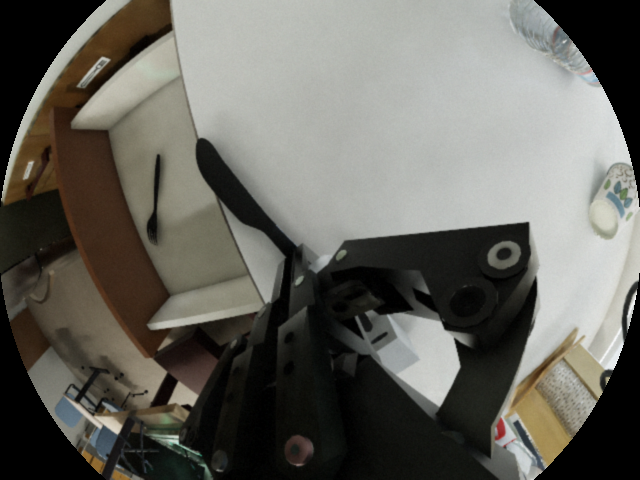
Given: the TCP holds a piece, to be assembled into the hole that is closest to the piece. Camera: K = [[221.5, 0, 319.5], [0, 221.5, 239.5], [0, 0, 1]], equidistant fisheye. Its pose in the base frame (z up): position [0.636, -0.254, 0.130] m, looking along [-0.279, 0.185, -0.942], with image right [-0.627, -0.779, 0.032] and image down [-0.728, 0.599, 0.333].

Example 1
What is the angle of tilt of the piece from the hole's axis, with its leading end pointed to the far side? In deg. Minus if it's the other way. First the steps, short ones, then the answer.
If it were straight, the piece would be seen about 49° from end-on
It's seen about 53° from end-on
Its back end leans 53 - 49 = 4° to the far side, so its leading end points to the near side
Answer: -4
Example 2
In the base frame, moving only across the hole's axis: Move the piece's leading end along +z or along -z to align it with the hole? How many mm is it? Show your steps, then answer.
Move toward the bottom of the picture ≈ -0.1 mm, along [-0.04, 0.94, 0.35]
Move to the far side ≈ 2.2 mm, along [-0.02, 0.35, -0.94]
z: -0.1 × 0.35 + 2.2 × -0.94 = -2.1 mm
Answer: -z, 2.1 mm
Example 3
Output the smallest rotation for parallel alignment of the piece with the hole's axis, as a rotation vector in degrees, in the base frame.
[0, -5, -1]
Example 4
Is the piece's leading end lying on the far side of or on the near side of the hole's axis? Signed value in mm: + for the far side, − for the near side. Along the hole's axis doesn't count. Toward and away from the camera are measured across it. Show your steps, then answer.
Leading end at (370, 330), hole at (379, 338)
Gap along the axis ≈ 13.6 mm
Pushed straight in, it lands at (380, 339)
Its miss has a component of 2.1 px to the near side
Scale that way ≈ 0.96 px/mm
Offset = 2.1 / 0.96 = 2.2 mm
Answer: -2.2
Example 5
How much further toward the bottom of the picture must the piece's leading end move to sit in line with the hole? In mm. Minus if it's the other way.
-0.1
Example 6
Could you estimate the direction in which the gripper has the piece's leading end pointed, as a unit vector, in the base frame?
[-1.00, -0.06, 0.08]
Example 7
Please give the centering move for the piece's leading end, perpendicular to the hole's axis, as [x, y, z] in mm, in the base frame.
[0.0, 0.7, -2.1]
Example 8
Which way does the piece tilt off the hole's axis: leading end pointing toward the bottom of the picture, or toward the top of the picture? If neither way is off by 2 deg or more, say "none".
none
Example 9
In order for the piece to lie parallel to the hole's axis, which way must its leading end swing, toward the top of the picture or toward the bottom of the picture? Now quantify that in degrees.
Up, 1 deg
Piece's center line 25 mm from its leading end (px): (347, 308)
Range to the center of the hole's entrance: 16.4 cm
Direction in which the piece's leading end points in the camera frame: [0.67, 0.72, 0.19]
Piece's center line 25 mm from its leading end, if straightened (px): (347, 309)
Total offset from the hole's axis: 2.2 mm
